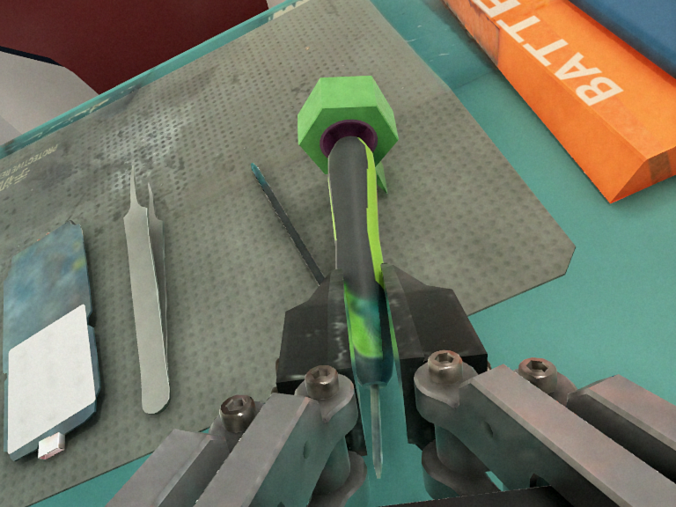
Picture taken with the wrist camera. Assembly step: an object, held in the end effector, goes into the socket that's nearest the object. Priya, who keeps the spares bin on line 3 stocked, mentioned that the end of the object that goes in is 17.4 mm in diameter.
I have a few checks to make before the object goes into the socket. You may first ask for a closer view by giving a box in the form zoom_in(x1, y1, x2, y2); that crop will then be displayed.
zoom_in(250, 110, 430, 290)
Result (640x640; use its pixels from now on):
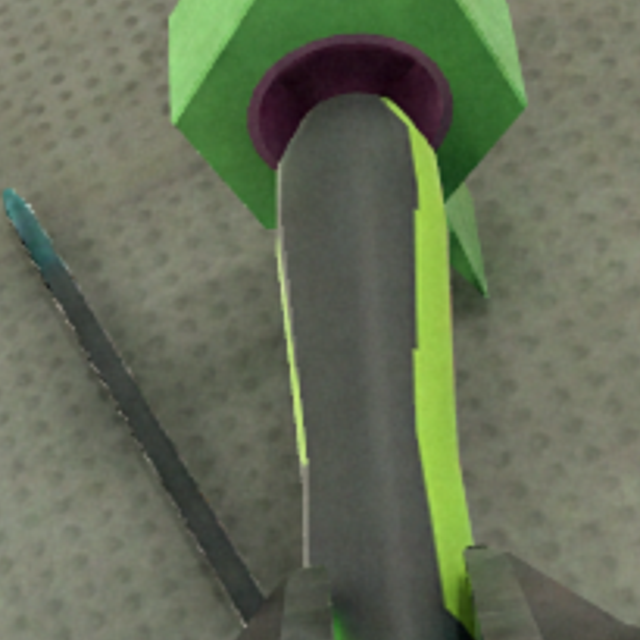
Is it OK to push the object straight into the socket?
Yes. It's lined up and straight, so slide it straight in.
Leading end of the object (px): (353,128)
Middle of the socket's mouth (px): (350,116)
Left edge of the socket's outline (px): (258,128)
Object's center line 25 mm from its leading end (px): (369,307)
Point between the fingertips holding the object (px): (394,582)
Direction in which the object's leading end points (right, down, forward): [-0.05, -0.83, 0.55]
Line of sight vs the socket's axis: 42°
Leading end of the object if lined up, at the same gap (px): (351,130)
